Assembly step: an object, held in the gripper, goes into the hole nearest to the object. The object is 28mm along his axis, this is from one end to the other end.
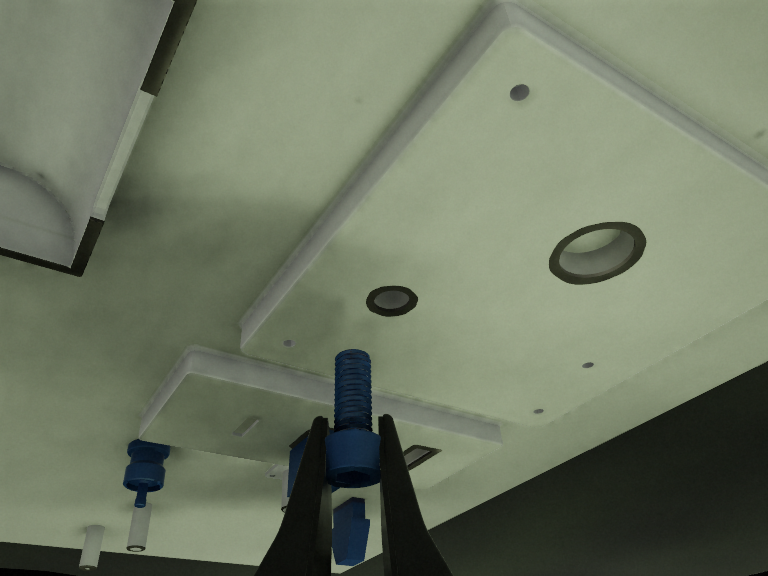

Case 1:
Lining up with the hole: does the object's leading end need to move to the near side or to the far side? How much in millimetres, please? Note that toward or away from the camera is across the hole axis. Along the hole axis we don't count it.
0.4 mm to the near side

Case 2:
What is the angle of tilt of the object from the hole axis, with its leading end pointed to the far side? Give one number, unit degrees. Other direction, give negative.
-1

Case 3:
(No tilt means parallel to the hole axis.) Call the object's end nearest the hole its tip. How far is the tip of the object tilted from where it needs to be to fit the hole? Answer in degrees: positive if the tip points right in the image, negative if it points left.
+2°

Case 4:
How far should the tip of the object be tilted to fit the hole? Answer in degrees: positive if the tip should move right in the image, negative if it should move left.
-2°

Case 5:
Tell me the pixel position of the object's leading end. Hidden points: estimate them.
[353, 358]

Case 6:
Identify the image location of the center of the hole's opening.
[391, 301]

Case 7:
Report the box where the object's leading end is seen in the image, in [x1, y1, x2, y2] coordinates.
[334, 349, 371, 367]

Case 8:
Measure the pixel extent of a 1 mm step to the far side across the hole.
2.4

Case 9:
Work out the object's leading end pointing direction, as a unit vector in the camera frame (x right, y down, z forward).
[-0.03, -0.80, 0.59]

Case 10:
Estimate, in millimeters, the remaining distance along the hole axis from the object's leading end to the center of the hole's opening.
15.3 mm

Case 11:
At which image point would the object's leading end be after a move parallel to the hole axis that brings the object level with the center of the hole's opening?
[351, 304]
